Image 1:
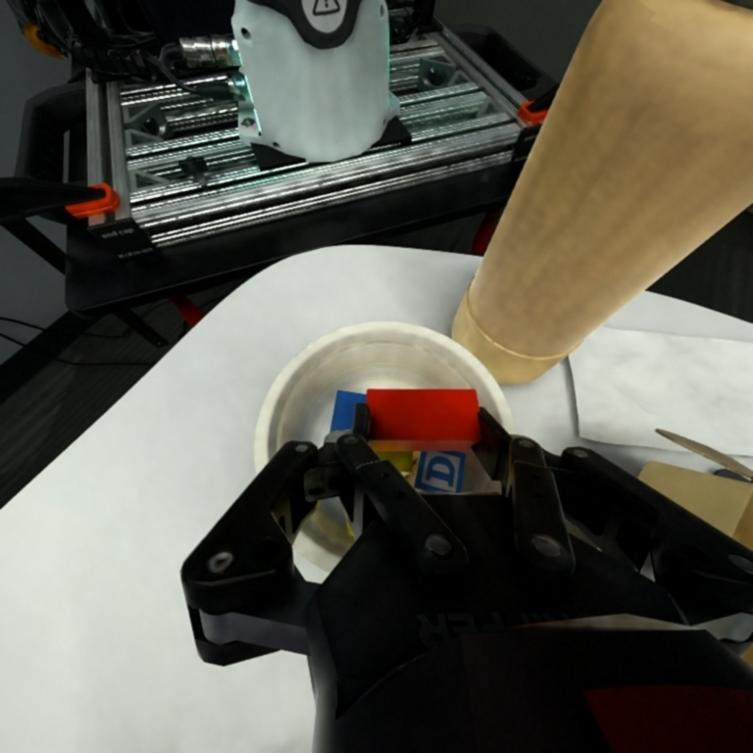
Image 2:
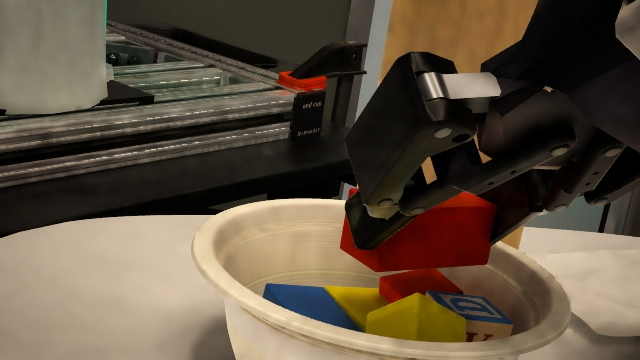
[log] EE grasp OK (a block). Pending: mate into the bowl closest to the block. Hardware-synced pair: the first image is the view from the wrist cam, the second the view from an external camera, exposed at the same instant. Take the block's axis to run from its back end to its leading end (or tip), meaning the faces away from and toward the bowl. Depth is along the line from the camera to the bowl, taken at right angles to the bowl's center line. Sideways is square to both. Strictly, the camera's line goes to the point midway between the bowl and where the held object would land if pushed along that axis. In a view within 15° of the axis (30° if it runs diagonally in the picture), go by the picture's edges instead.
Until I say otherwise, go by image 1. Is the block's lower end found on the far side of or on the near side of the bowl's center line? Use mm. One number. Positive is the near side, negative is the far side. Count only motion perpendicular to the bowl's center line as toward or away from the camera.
-7.4

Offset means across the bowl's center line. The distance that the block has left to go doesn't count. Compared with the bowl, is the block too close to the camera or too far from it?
Too far

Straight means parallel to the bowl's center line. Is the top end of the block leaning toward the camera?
No

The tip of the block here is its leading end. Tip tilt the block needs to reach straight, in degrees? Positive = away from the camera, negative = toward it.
+2°

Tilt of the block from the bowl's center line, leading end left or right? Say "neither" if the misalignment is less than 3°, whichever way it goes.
neither

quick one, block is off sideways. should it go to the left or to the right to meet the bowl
to the left

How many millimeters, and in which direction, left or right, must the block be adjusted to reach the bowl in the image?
15.3 mm, left

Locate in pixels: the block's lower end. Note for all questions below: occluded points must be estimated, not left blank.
(415, 428)

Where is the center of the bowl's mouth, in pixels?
(387, 430)

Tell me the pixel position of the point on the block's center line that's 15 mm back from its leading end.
(420, 420)

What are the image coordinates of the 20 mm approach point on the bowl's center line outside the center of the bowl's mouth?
(389, 420)

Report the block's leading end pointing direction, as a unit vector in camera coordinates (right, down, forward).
[-0.04, 0.44, 0.90]

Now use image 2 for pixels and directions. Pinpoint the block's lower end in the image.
(414, 257)

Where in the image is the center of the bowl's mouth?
(382, 262)

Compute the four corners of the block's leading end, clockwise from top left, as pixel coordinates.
(338, 248), (448, 242), (488, 265), (375, 273)

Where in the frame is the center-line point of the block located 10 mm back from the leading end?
(418, 234)

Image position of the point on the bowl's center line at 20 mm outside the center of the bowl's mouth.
(390, 217)

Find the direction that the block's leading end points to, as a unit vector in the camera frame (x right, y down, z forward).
[-0.15, 0.95, 0.25]

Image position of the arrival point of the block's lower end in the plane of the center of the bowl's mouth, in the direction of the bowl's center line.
(413, 259)

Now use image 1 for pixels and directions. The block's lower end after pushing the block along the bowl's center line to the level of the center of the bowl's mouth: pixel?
(415, 428)
